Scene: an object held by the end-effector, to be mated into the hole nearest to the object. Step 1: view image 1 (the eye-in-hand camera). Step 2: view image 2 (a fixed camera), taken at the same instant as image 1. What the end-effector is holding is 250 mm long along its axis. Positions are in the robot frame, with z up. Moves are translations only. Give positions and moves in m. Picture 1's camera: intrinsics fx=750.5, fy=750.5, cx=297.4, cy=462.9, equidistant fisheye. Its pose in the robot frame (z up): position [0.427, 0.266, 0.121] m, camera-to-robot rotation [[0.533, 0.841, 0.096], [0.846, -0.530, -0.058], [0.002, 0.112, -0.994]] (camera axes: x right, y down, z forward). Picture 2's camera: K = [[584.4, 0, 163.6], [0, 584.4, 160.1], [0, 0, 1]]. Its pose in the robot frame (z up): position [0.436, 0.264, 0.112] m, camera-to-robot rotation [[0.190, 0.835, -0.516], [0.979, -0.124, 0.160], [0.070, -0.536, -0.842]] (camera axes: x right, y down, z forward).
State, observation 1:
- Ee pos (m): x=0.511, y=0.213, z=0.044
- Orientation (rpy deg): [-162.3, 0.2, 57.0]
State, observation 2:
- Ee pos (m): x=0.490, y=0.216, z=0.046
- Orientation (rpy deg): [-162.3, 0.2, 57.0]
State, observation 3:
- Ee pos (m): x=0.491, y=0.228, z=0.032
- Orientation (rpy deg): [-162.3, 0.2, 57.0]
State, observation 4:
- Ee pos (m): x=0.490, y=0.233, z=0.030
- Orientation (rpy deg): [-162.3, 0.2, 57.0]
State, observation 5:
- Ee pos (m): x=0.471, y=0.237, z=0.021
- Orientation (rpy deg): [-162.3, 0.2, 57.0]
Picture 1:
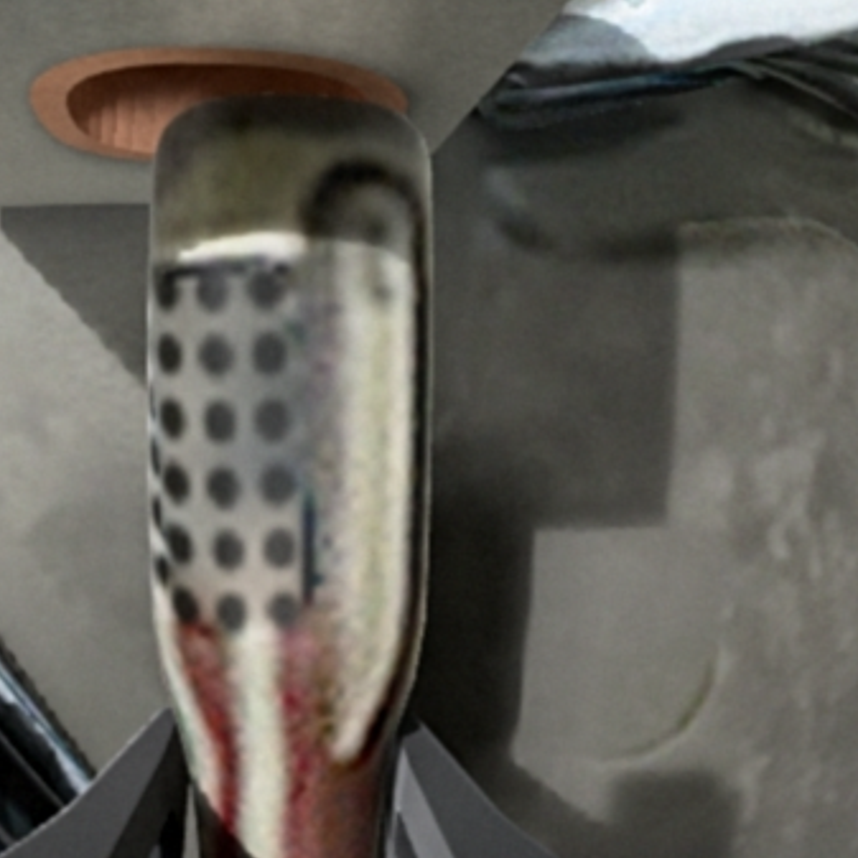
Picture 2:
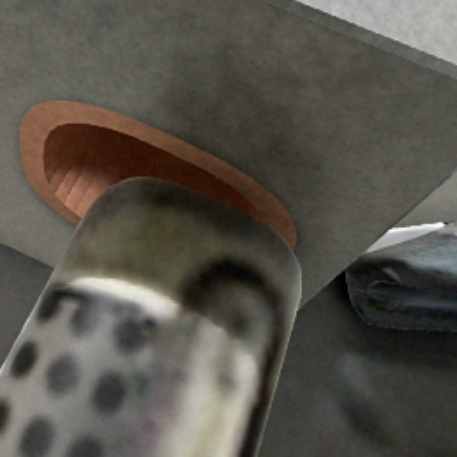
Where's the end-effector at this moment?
x=0.471, y=0.237, z=0.021
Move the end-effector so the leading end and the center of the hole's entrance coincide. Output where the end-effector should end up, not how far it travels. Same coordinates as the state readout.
x=0.464, y=0.230, z=0.019
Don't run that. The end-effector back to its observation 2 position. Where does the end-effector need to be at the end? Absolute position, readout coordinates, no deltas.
x=0.490, y=0.216, z=0.046
